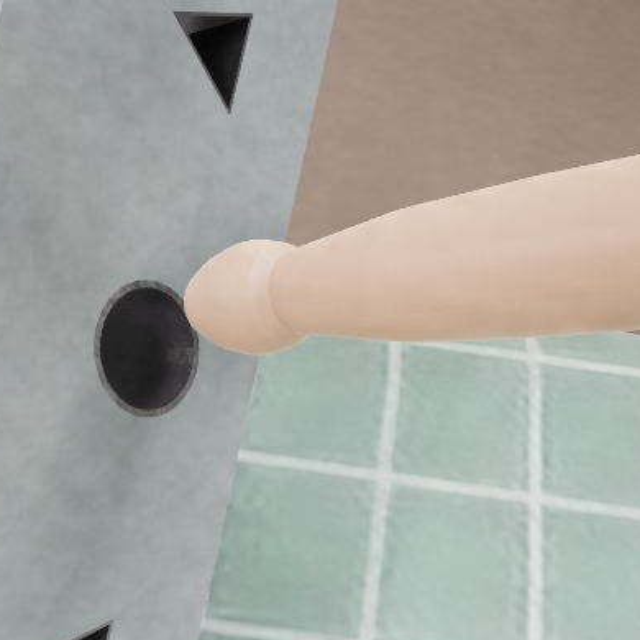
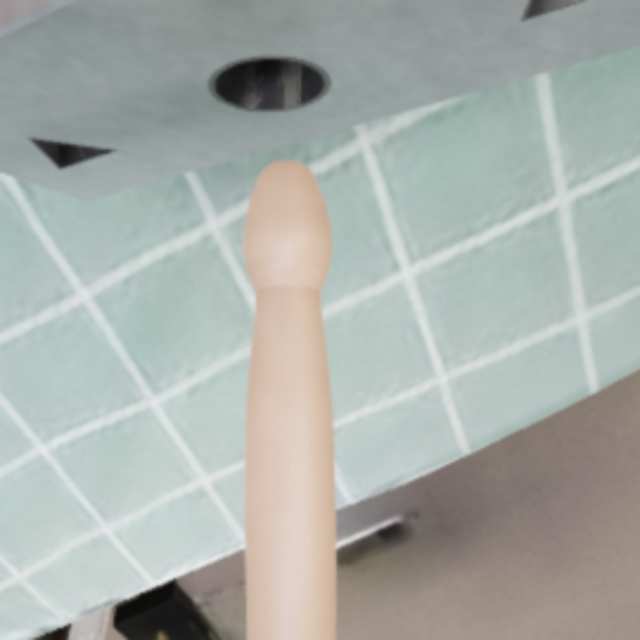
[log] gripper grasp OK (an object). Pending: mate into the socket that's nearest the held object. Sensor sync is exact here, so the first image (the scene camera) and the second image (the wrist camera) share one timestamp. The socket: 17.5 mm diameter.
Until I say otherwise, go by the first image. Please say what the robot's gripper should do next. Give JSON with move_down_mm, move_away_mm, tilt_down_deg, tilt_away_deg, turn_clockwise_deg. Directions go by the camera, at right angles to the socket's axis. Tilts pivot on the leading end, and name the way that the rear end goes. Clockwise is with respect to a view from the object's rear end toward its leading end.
{"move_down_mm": 5.8, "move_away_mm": 1.3, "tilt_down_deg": 4, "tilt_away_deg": 4, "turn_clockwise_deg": 0}
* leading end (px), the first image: (203, 306)
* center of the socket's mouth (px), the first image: (149, 349)
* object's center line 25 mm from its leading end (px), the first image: (338, 286)
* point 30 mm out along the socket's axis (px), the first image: (306, 349)
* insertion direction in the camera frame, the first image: [-0.76, -0.08, 0.65]
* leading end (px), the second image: (286, 167)
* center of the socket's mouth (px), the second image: (269, 86)
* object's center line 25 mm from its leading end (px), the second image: (288, 337)
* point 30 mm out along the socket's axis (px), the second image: (275, 294)
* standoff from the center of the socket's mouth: 12.9 mm
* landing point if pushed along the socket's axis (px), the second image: (284, 69)
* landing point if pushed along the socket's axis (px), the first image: (140, 308)
